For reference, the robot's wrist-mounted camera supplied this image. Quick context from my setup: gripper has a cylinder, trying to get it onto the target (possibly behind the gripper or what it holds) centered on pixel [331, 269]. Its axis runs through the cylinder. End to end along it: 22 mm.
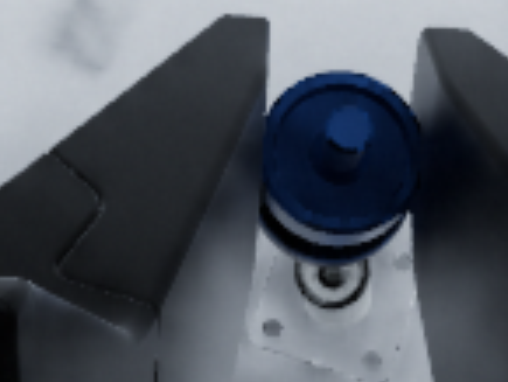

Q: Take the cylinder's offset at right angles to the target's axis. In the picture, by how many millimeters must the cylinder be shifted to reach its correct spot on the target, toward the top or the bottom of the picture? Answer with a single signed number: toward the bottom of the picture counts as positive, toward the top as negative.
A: +1.6 mm

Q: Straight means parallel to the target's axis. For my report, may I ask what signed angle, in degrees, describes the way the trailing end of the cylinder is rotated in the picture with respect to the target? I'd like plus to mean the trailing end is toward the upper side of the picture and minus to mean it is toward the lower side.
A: -3°

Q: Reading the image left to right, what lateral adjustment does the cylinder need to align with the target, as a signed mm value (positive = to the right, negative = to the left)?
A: -1.0 mm

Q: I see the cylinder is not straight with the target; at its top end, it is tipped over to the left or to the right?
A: It is tipped to the right.

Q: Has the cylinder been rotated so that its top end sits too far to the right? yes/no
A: yes

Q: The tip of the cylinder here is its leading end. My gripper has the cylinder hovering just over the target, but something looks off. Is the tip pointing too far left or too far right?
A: Too far left.
